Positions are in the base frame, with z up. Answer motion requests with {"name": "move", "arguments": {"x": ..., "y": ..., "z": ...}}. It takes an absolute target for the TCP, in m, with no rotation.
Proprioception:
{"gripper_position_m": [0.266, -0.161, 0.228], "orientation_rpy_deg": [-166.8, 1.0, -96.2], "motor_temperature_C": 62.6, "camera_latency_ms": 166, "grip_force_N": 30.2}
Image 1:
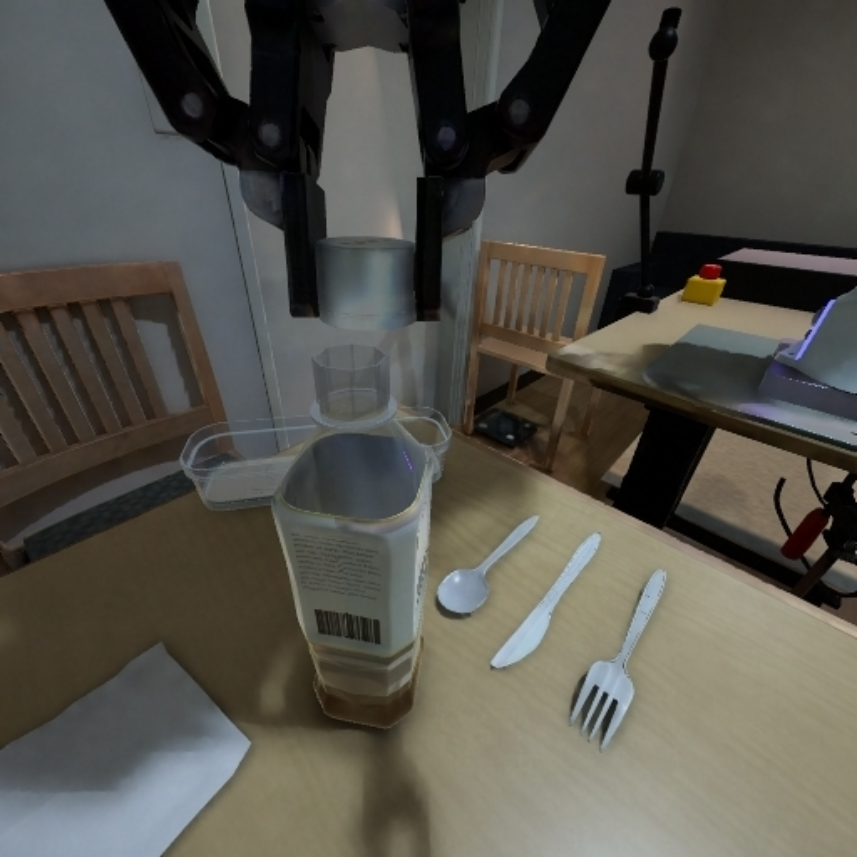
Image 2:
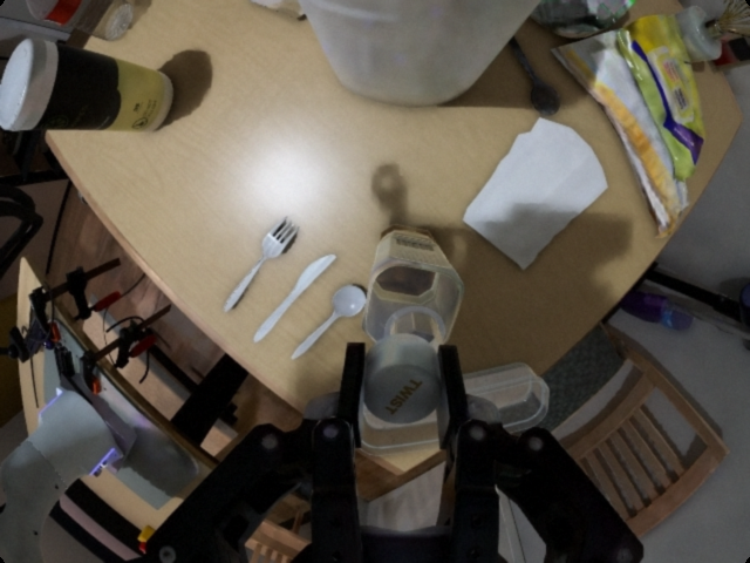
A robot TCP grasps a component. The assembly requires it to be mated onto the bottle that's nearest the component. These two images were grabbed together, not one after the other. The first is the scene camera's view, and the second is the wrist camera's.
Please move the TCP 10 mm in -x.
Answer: {"name": "move", "arguments": {"x": 0.256, "y": -0.161, "z": 0.228}}

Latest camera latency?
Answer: 166 ms

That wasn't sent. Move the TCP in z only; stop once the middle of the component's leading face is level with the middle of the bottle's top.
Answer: {"name": "move", "arguments": {"x": 0.266, "y": -0.161, "z": 0.213}}
